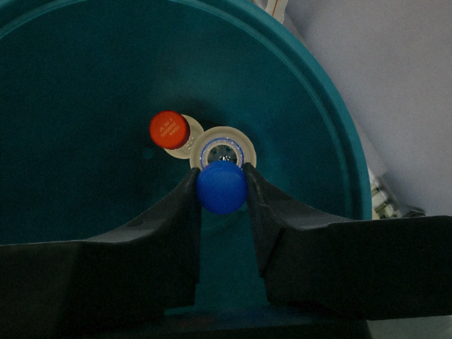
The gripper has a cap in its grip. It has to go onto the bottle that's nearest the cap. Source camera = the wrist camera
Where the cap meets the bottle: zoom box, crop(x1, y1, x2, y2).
crop(150, 90, 290, 230)
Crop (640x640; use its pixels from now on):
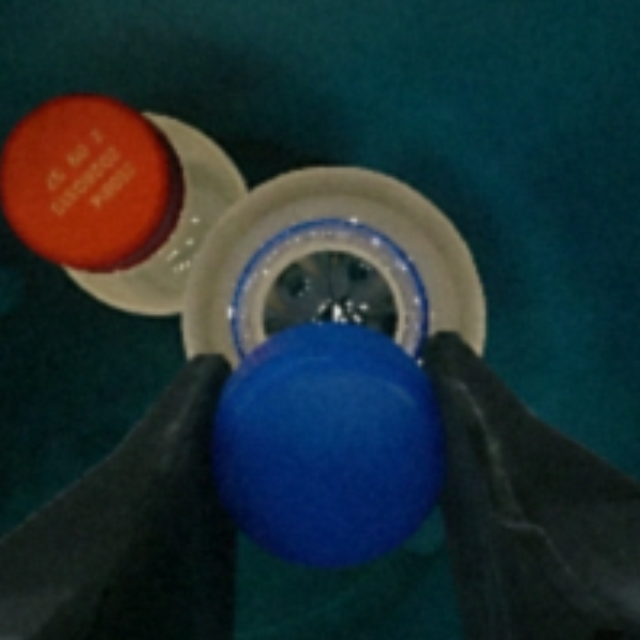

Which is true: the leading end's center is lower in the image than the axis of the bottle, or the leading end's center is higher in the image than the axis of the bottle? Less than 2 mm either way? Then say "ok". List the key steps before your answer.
Leading end at (328, 430), bottle at (328, 317)
Gap along the axis ≈ 6.2 mm
Pushed straight on, it lands at (329, 425)
Its miss has a component of 108.4 px toward the bottom of the picture
Scale that way ≈ 7.04 px/mm
Offset = 108.4 / 7.04 = 15.4 mm
Answer: Lower

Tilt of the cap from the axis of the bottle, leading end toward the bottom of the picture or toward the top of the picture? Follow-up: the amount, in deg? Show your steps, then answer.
Leading end at (328, 430)
10 mm back along its center line: (329, 456)
If it were straight, that would be at (327, 438)
The difference has a component of 18.3 px toward the bottom of the picture
At about 7.9 px/mm, that's 18.3 / 7.9 = 2.3 mm
Its rear end leans asin(2.3 / 10) = 13° that way, so its leading end points toward the top of the picture
Answer: Up, 13°

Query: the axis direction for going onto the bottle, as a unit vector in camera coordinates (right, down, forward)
[0.00, -0.04, 1.00]
